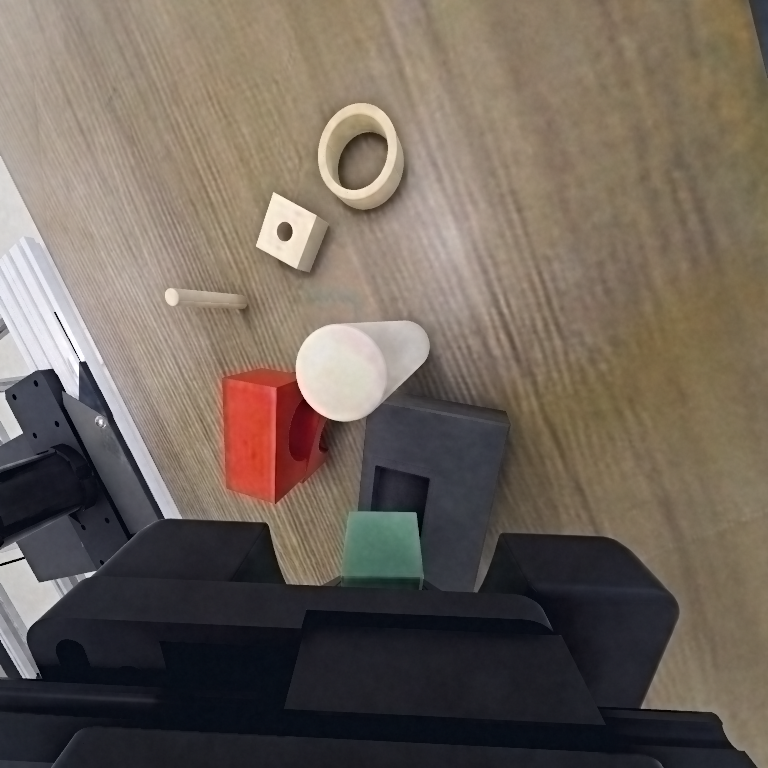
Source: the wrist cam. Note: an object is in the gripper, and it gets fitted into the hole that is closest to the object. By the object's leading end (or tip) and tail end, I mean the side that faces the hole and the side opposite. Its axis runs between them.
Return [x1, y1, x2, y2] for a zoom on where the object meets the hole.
[280, 440, 520, 680]
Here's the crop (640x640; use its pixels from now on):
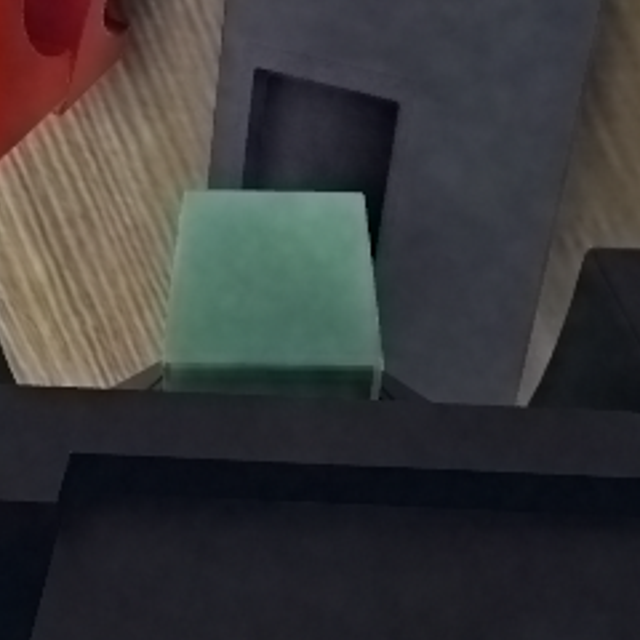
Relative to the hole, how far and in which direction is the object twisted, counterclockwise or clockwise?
It's twisted 3° counterclockwise.
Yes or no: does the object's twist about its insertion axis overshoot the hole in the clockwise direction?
No
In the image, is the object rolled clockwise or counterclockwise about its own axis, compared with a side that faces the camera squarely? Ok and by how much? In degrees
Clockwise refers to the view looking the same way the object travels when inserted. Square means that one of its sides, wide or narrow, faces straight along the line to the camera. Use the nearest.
1 degree clockwise
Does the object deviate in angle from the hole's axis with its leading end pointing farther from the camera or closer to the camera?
Closer
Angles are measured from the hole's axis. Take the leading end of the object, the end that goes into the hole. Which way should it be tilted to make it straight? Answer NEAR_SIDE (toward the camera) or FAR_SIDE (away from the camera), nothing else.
FAR_SIDE
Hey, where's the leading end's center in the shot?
[270, 306]
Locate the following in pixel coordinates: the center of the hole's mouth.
[308, 211]
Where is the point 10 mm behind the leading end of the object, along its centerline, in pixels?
[269, 362]
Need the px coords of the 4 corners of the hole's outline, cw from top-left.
[254, 66], [400, 101], [360, 350], [228, 307]
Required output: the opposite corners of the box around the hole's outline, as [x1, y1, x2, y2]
[228, 66, 400, 350]
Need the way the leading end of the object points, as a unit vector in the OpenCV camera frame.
[0.00, -0.45, 0.89]
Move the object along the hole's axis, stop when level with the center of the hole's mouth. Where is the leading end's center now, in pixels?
[308, 205]
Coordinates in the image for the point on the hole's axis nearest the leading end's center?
[270, 313]
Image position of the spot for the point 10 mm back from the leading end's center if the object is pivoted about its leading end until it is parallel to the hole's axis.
[253, 350]
